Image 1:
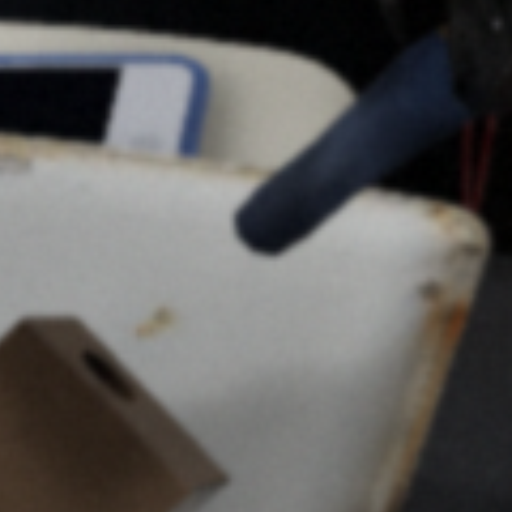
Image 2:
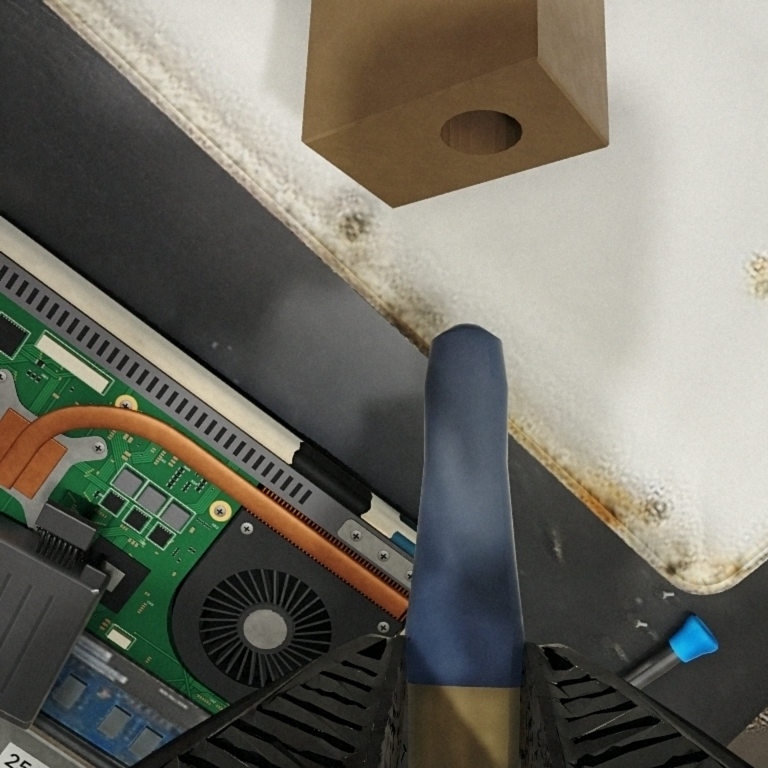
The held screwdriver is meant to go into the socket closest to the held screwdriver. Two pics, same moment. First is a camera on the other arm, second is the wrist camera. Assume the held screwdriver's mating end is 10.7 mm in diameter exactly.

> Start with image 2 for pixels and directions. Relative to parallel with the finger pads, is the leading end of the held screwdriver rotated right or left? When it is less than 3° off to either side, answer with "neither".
neither
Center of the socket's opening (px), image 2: [481, 133]
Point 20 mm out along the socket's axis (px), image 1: [200, 294]
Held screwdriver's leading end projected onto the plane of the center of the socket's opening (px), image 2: [469, 118]

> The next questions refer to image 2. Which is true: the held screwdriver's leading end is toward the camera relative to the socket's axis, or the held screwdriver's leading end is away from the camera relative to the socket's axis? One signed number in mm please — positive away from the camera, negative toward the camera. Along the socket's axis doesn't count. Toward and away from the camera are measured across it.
-4

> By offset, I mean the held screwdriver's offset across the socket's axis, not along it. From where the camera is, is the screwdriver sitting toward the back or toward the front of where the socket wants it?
front
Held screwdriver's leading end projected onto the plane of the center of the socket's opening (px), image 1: [99, 375]
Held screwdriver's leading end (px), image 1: [245, 243]

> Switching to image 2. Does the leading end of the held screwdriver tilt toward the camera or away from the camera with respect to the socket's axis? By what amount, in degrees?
Toward, 1°
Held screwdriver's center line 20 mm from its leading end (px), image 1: [344, 160]
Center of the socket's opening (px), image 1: [109, 376]
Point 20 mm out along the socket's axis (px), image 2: [480, 260]
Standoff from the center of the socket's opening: 31 mm
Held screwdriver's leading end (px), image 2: [466, 328]
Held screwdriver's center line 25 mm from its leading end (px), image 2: [465, 520]
